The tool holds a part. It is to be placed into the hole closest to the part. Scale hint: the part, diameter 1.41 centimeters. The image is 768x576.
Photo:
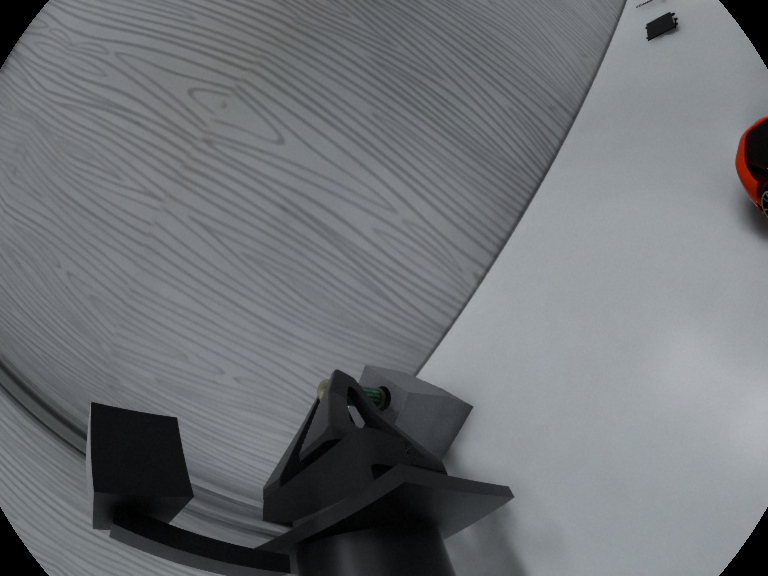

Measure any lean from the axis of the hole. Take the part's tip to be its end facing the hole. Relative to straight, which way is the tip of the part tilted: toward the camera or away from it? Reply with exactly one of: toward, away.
away

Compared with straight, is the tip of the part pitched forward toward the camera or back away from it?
The tip is pitched back away from the camera.

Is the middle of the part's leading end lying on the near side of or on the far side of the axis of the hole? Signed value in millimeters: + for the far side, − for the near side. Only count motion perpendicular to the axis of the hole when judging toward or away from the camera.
0

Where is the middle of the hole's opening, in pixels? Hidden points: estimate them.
[381, 398]

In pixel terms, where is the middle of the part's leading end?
[377, 398]

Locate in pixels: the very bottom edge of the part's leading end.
[376, 408]

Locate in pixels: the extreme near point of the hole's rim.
[390, 399]

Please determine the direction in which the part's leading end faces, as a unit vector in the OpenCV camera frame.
[0.59, 0.35, 0.73]

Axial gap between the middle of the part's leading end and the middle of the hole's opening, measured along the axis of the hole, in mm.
4 mm

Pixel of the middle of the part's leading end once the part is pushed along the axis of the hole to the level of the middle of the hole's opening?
[381, 398]
